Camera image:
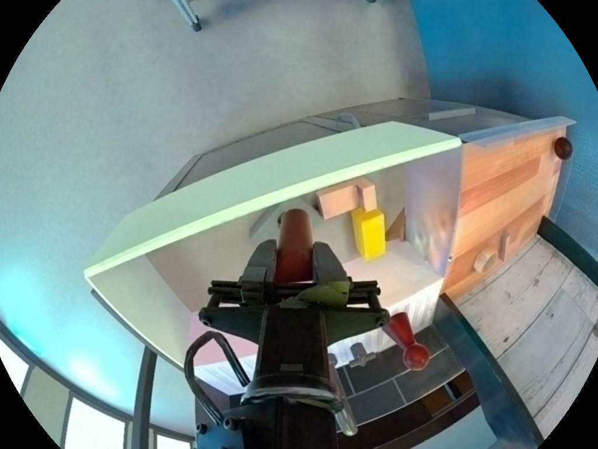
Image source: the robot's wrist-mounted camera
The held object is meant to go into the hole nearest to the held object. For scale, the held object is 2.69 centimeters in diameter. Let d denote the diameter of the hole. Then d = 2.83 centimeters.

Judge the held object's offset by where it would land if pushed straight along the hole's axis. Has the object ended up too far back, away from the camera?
No
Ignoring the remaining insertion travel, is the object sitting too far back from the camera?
No.
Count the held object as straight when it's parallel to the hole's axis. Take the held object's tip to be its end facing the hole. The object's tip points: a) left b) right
b
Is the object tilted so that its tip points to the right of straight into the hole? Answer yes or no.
yes
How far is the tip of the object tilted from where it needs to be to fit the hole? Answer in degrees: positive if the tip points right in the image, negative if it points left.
+12°
